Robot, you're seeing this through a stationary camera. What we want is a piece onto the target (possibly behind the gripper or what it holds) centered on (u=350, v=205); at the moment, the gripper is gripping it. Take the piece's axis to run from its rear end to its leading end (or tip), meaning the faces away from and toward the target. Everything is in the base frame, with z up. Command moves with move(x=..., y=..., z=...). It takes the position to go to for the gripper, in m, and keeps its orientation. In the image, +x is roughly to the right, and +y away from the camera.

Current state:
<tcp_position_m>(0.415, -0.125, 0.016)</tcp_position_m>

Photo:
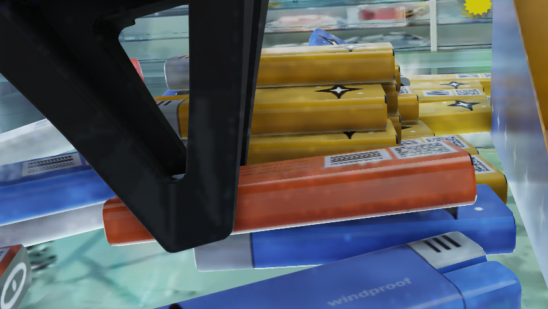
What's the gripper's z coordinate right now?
0.016 m
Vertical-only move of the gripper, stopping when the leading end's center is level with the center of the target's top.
move(x=0.415, y=-0.125, z=0.011)
